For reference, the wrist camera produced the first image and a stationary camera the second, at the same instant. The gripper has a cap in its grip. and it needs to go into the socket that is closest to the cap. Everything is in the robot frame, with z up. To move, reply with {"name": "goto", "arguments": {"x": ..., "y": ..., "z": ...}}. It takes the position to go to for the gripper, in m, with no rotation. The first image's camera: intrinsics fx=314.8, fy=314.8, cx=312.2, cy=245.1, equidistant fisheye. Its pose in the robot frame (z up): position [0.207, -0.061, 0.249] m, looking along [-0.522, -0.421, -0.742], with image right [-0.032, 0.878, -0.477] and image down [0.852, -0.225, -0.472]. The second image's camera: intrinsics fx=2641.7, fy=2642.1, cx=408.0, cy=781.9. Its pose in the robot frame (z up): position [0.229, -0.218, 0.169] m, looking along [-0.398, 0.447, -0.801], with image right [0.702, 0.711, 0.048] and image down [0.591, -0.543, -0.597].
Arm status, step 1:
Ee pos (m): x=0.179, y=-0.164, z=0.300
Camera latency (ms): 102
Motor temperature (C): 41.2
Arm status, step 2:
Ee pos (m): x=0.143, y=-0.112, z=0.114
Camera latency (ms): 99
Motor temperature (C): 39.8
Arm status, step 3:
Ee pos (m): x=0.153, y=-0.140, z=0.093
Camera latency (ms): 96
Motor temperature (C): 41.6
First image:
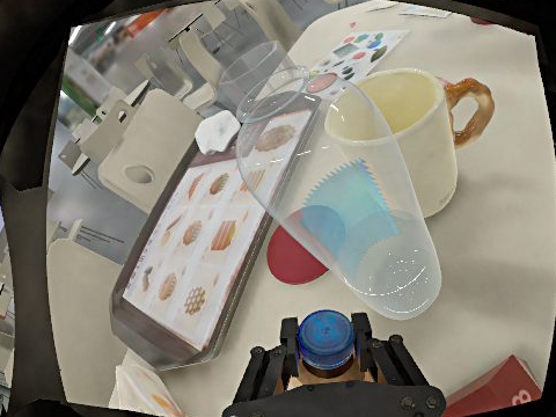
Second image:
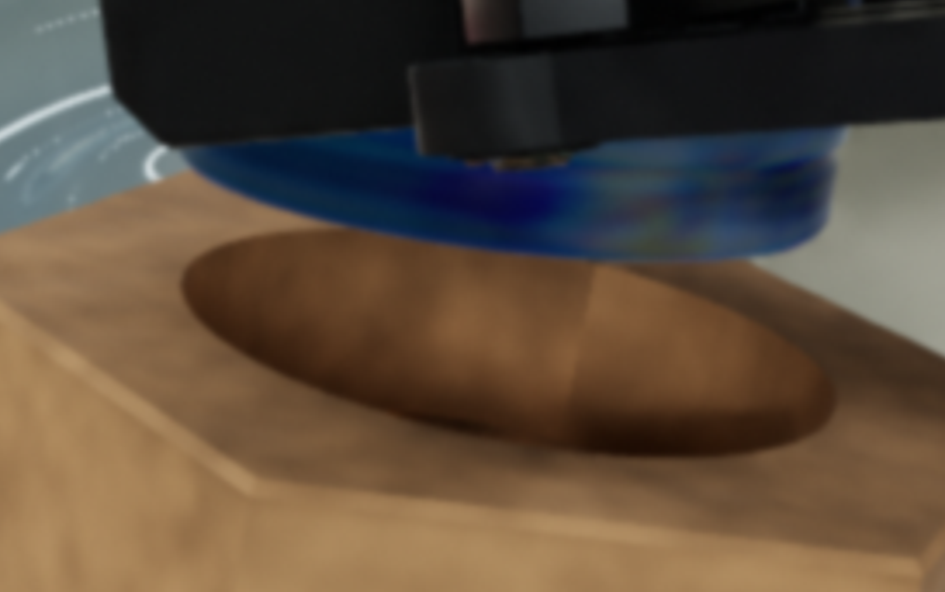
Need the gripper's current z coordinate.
0.093 m
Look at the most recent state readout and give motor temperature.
41.6 C
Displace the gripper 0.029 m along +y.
{"name": "goto", "arguments": {"x": 0.153, "y": -0.111, "z": 0.093}}
